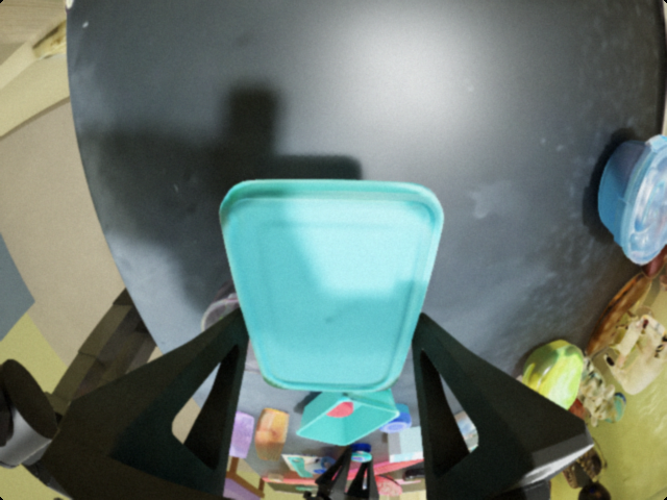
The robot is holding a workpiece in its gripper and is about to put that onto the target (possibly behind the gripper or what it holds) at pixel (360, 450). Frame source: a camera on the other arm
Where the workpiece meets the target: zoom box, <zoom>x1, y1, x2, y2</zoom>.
<zoom>290, 390, 400, 500</zoom>
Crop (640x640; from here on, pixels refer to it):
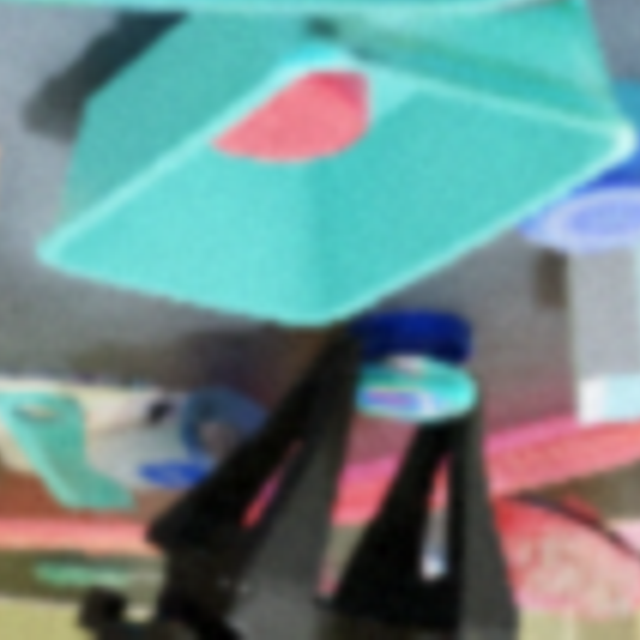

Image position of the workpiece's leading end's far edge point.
(406, 401)

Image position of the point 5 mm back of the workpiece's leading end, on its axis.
(403, 396)

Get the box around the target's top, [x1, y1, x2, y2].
[343, 334, 475, 374]

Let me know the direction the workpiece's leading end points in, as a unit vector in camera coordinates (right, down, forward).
[0.18, -0.47, 0.86]

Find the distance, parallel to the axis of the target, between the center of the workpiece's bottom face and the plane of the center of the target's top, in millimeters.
7.1 mm

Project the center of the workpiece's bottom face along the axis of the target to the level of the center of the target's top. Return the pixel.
(405, 356)

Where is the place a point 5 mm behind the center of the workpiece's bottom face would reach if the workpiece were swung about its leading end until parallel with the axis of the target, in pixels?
(406, 396)
